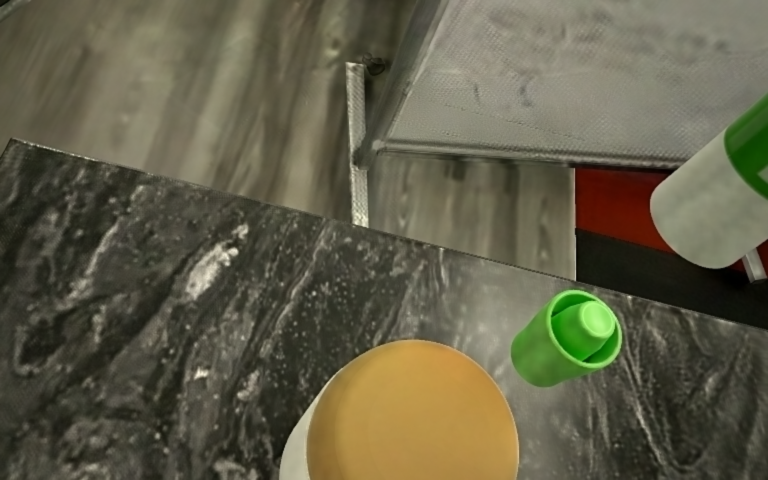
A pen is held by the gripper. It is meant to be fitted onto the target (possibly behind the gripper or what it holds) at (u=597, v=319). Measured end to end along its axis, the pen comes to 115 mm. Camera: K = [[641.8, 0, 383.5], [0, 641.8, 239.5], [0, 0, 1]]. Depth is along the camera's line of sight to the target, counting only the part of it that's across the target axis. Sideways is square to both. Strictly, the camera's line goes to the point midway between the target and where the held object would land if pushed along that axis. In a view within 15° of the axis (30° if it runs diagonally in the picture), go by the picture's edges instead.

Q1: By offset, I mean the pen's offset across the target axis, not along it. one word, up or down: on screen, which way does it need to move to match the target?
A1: down

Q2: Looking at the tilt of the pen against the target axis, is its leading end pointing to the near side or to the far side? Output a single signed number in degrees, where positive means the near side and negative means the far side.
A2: 4

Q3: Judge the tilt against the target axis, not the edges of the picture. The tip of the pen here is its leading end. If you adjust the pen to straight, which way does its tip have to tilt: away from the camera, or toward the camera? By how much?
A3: Away from the camera, 4 degrees

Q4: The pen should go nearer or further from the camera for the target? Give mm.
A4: Nearer, 3.8 mm.

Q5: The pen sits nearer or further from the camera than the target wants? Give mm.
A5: Further, 3.8 mm.

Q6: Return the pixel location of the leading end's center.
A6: [693, 224]

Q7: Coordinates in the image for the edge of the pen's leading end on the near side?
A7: [663, 243]

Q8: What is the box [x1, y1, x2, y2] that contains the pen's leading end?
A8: [647, 182, 738, 270]

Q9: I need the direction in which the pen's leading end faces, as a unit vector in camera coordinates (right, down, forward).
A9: [-0.28, 0.50, 0.82]

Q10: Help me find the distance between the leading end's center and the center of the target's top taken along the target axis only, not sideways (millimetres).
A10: 32.6 mm

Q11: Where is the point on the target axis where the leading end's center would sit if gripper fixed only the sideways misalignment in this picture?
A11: [698, 254]

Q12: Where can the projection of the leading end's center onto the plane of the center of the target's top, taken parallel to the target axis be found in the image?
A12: [595, 293]
